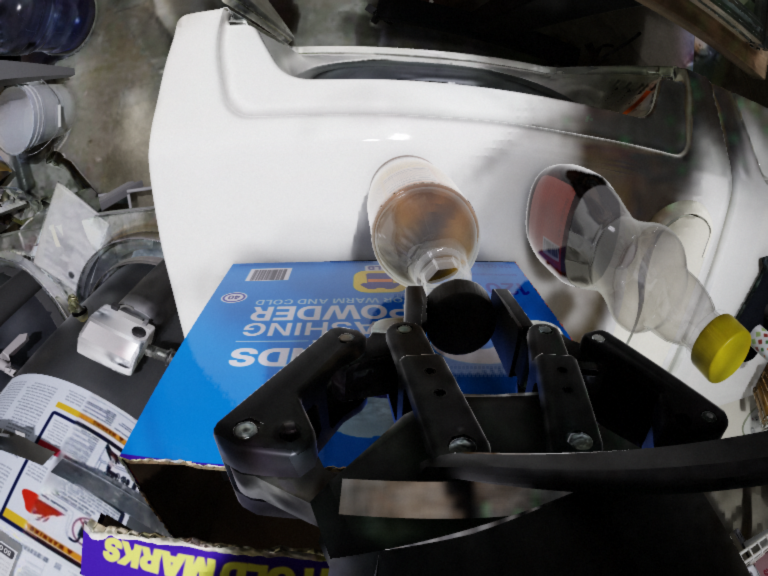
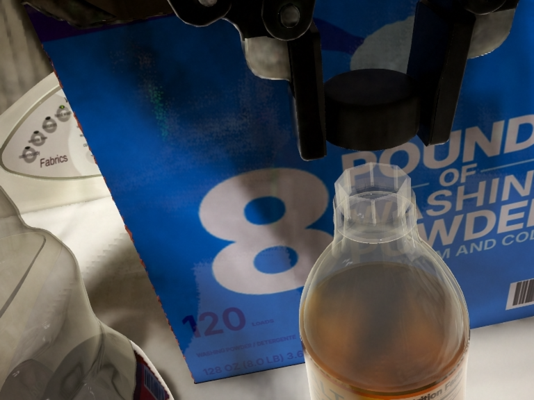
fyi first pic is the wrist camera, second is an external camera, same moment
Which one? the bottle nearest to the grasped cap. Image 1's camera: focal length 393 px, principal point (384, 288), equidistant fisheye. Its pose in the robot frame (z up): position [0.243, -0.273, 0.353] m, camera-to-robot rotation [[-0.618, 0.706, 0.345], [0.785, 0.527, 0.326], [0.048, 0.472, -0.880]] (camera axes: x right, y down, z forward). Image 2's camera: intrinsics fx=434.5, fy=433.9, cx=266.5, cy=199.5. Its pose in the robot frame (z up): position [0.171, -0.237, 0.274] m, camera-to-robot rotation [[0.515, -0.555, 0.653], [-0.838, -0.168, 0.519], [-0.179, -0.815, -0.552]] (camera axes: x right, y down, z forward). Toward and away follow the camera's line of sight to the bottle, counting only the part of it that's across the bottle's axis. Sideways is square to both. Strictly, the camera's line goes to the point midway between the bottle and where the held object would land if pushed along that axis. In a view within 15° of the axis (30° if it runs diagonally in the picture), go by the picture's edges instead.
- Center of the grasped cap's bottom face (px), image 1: (457, 310)
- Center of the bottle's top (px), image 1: (448, 288)
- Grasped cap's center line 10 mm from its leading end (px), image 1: (460, 322)
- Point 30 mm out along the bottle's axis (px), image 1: (461, 323)
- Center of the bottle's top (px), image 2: (371, 180)
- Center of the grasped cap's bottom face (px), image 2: (367, 126)
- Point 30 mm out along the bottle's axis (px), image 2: (366, 95)
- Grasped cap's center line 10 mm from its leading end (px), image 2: (368, 96)
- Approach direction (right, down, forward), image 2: [0.18, 0.81, 0.55]
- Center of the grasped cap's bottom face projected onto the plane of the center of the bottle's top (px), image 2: (370, 180)
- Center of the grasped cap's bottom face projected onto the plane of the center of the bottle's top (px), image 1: (448, 288)

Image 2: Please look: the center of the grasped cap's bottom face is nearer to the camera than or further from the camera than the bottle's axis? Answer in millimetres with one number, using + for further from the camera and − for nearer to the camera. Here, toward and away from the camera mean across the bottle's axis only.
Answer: 0.2

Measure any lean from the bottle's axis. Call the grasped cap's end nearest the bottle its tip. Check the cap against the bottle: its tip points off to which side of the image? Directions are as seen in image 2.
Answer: Left

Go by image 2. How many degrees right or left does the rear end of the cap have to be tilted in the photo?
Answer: 4° left.

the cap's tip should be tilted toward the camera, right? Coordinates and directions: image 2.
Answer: yes

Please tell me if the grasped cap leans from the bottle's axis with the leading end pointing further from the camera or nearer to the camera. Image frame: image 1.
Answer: Further

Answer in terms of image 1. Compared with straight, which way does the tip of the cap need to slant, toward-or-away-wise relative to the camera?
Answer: Toward the camera
